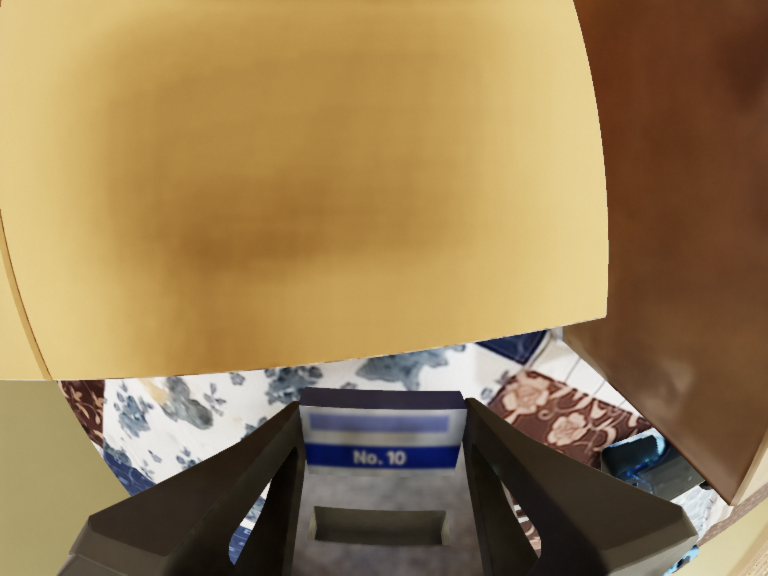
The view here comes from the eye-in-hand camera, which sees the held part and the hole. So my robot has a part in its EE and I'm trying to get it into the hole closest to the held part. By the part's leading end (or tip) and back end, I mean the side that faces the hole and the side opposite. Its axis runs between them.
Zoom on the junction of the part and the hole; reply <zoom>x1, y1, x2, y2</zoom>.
<zoom>270, 316, 530, 576</zoom>
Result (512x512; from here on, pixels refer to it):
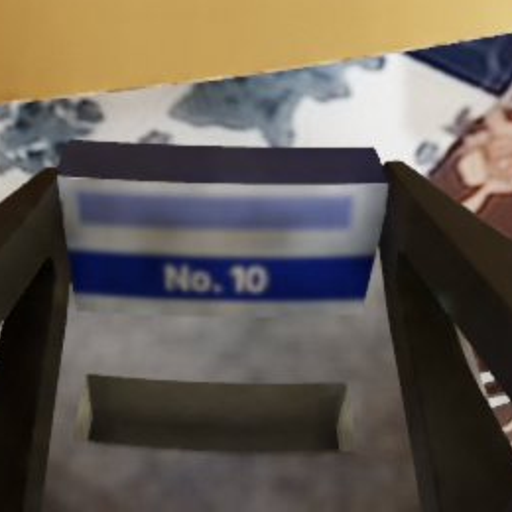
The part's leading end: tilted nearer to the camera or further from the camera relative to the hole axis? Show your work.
Leading end at (219, 295)
20 mm back along its center line: (222, 202)
If it were straight, that would be at (223, 209)
The difference has a component of 7.0 px further from the camera
At about 3.75 px/mm, that's 7.0 / 3.75 = 1.9 mm
Its back end leans asin(1.9 / 20) = 5° that way, so its leading end points nearer to the camera
=> Nearer
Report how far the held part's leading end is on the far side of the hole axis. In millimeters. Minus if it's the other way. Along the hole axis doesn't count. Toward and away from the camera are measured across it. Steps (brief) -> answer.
Leading end at (219, 295), hole at (215, 416)
Gap along the axis ≈ 33.3 mm
Pushed straight in, it lands at (213, 402)
Its miss has a component of 13.6 px further from the camera
Scale that way ≈ 3.76 px/mm
Offset = 13.6 / 3.76 = 3.6 mm
=> 3.6
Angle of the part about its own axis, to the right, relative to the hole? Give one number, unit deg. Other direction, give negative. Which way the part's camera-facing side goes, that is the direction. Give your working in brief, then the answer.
Across its leading end, its midline runs from (81, 289) to (356, 292)
Matched to the hole, that would run from (81, 287) to (356, 294)
So it's rolled about 2° to the right
=> 2
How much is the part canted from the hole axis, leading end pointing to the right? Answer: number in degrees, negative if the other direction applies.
1
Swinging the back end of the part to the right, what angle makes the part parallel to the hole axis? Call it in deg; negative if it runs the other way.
1
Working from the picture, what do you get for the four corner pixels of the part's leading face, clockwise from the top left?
(86, 267), (350, 271), (362, 315), (75, 312)
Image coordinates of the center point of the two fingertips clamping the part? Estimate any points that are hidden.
(223, 196)
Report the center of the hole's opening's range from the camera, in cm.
15.3 cm
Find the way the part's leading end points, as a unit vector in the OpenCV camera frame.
[-0.03, 0.98, 0.21]
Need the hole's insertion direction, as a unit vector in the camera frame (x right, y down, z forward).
[-0.04, 0.95, 0.30]
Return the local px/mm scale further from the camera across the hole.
3.8
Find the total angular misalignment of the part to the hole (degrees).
5
